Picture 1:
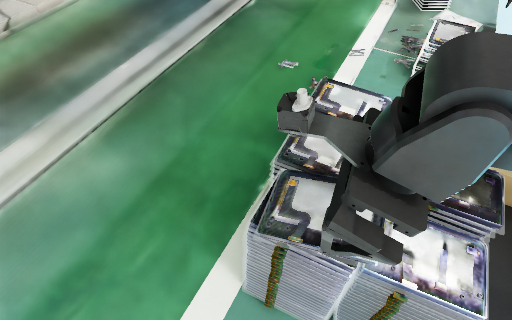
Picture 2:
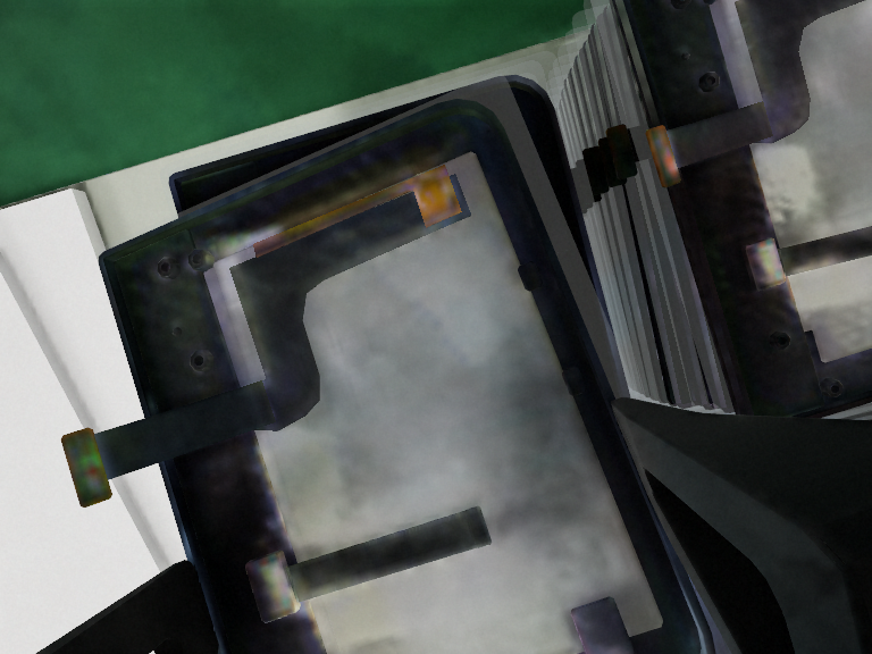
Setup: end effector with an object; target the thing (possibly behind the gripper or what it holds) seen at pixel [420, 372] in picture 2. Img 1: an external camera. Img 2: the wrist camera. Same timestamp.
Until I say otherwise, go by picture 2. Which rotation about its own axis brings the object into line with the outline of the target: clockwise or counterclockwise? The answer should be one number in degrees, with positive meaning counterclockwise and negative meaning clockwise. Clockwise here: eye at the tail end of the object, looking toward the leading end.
-6

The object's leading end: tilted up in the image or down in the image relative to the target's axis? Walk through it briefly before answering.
Leading end at (389, 444)
20 mm back along its center line: (362, 455)
If it were straight, that would be at (375, 471)
The difference has a component of 15.7 px up in the image
At about 5.59 px/mm, that's 15.7 / 5.59 = 2.8 mm
Its tail end leans asin(2.8 / 20) = 8° that way, so its leading end points down in the image
Answer: down

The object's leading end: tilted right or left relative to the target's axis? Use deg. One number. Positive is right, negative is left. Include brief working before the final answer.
Leading end at (389, 444)
20 mm back along its center line: (362, 455)
If it were straight, that would be at (375, 471)
The difference has a component of 13.2 px left
At about 5.63 px/mm, that's 13.2 / 5.63 = 2.3 mm
Its tail end leans asin(2.3 / 20) = 7° that way, so its leading end points right
Answer: 7

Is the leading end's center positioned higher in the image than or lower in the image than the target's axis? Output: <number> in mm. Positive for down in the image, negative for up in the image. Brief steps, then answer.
Leading end at (389, 444), target at (420, 372)
Gap along the axis ≈ 17.7 mm
Pushed straight on, it lands at (399, 426)
Its miss has a component of 54.3 px down in the image
Scale that way ≈ 4.24 px/mm
Offset = 54.3 / 4.24 = 12.8 mm
Answer: 12.8

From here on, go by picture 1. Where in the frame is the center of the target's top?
(315, 213)

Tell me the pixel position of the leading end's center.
(324, 213)

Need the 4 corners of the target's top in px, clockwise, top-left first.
(282, 167), (378, 204), (355, 270), (249, 222)

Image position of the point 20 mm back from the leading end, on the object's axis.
(324, 202)

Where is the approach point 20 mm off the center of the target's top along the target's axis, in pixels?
(317, 202)

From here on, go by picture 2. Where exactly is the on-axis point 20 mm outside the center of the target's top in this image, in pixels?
(412, 385)

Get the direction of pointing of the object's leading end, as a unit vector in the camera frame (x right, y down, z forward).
[0.17, 0.09, 0.98]

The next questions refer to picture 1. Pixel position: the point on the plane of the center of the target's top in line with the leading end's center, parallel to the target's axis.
(322, 222)

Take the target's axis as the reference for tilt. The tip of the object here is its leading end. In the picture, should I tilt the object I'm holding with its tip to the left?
Yes

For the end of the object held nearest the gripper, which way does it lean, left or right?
left
